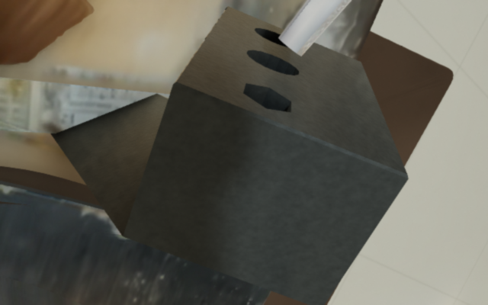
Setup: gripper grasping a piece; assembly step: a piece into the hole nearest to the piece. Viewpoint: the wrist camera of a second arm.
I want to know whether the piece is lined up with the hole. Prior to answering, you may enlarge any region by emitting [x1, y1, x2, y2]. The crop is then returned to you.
[200, 0, 360, 160]
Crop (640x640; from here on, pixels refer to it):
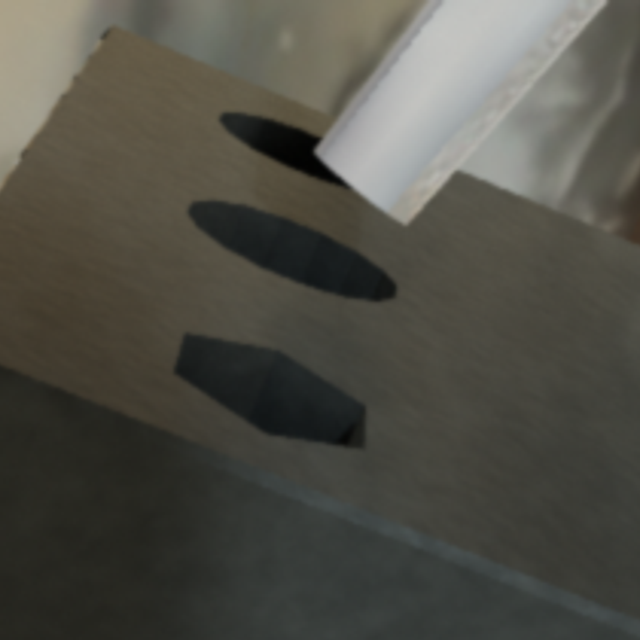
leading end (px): (358, 189)
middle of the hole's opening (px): (293, 249)
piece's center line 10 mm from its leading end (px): (485, 37)
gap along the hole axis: 0.48 cm
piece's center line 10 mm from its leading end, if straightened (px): (438, 10)

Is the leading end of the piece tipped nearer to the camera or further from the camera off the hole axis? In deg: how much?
nearer, 6°

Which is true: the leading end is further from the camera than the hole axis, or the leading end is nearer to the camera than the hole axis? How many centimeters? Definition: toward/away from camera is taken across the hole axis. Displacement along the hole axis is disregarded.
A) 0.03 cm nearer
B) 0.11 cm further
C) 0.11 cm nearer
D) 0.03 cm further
C

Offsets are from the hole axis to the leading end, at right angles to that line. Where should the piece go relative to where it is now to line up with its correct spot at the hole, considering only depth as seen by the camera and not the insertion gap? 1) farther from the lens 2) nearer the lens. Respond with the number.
1

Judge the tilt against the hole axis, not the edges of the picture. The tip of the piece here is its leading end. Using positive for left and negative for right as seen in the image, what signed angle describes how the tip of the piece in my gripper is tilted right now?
16°
